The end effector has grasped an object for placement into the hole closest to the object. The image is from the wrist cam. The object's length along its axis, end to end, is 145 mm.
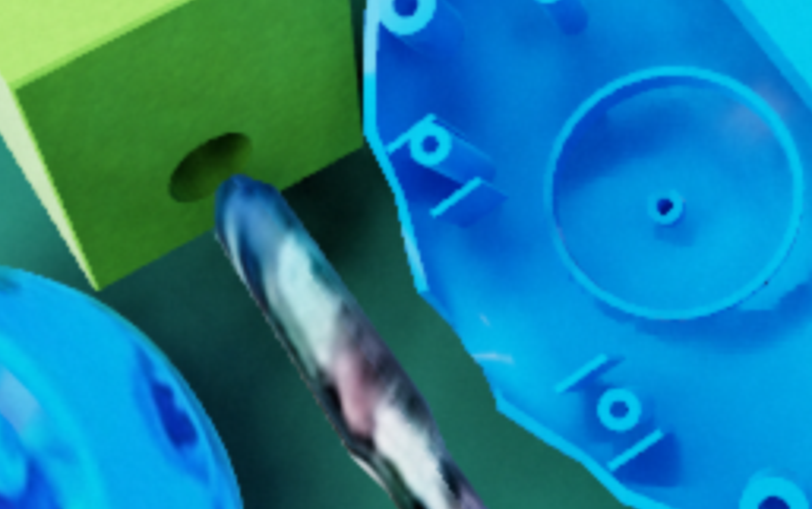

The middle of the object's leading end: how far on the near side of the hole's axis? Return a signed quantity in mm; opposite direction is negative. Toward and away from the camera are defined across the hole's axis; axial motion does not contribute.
-4
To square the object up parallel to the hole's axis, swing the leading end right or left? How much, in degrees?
1° left
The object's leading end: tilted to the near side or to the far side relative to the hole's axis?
Far side
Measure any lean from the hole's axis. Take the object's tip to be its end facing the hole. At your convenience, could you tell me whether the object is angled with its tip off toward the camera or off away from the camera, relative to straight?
Away
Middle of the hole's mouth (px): (210, 168)
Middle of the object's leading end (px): (230, 187)
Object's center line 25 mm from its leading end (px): (303, 298)
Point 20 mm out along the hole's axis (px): (274, 260)
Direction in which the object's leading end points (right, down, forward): [-0.47, -0.68, 0.56]
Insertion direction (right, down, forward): [-0.52, -0.72, 0.47]
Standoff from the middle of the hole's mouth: 3 mm
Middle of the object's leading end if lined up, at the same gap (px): (218, 179)
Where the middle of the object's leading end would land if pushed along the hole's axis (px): (222, 176)
